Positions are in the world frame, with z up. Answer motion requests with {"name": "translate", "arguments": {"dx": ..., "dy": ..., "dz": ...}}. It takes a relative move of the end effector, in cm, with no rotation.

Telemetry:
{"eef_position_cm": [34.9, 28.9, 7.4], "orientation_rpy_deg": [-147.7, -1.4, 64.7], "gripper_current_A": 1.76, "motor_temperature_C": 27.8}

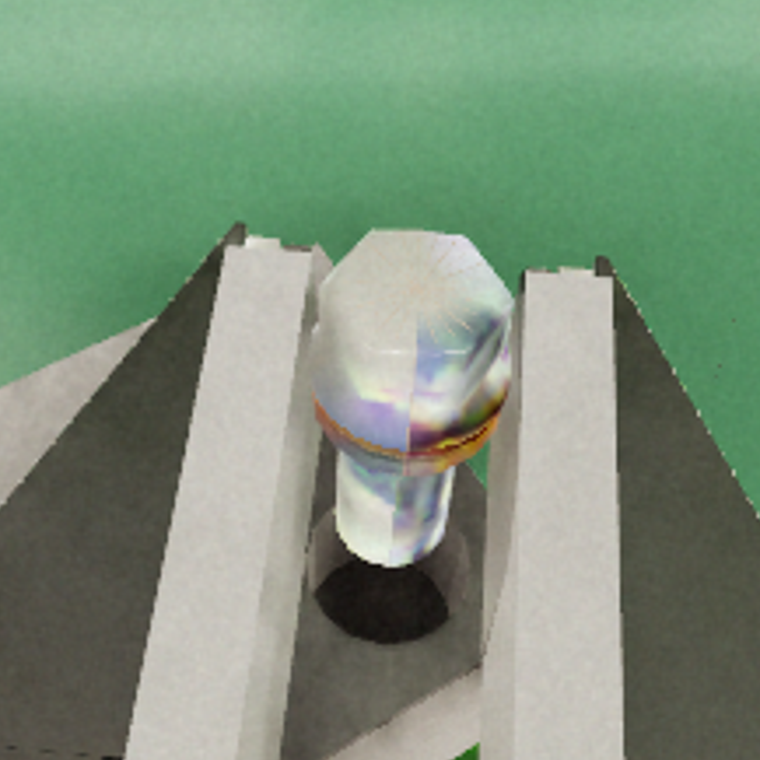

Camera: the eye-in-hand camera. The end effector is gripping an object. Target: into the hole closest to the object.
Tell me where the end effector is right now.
[34.9, 28.9, 7.4]

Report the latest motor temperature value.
27.8 C
